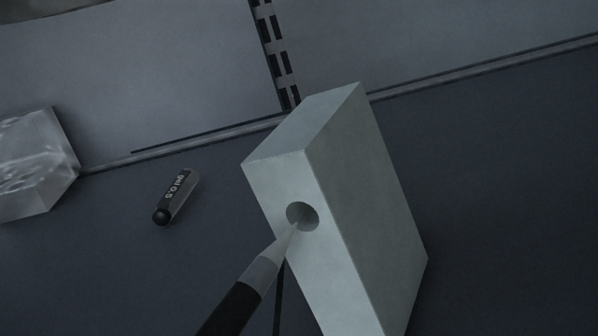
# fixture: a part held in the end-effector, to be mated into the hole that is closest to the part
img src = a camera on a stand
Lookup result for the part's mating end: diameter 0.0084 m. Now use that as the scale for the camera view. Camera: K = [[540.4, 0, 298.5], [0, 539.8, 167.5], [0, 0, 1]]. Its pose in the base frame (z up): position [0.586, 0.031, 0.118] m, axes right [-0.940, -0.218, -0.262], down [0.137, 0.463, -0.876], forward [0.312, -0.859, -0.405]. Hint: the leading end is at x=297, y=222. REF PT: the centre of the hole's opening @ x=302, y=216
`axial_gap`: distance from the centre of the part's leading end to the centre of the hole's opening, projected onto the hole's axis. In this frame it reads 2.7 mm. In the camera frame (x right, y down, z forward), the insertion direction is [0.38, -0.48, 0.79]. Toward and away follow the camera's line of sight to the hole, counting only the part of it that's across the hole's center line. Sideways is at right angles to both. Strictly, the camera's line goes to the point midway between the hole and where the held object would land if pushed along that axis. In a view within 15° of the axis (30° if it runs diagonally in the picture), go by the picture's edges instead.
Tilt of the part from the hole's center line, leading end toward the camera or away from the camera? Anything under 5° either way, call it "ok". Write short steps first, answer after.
Leading end at x=297, y=222
30 mm back along its center line: x=233, y=312
If it were straight, that would be at x=245, y=297
The difference has a component of 23.6 px away from the camera
At about 2.71 px/mm, that's 23.6 / 2.71 = 8.7 mm
Its tail end leans asin(8.7 / 30) = 17° that way, so its leading end points toward the camera
Answer: toward
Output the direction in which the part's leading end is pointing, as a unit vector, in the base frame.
[-0.38, -0.90, 0.20]
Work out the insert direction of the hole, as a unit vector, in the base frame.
[-0.18, -0.98, 0.00]
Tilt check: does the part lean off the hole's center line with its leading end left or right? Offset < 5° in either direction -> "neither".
neither
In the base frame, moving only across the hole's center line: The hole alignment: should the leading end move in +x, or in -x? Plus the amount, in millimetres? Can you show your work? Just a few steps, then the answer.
Move right ≈ 0.2 mm, along [-0.72, 0.13, -0.69]
Move away from the camera ≈ -0.4 mm, along [0.68, -0.12, -0.73]
x: 0.2 × -0.72 + -0.4 × 0.68 = -0.4 mm
Answer: -x, 0.4 mm
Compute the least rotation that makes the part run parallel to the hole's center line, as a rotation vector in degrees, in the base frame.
[12, -2, 12]
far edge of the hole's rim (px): x=294, y=227
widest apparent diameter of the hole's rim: 36 px
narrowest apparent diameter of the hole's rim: 27 px
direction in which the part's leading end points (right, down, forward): [0.50, -0.65, 0.58]
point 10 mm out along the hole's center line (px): x=287, y=238
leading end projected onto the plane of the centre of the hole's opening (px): x=300, y=217
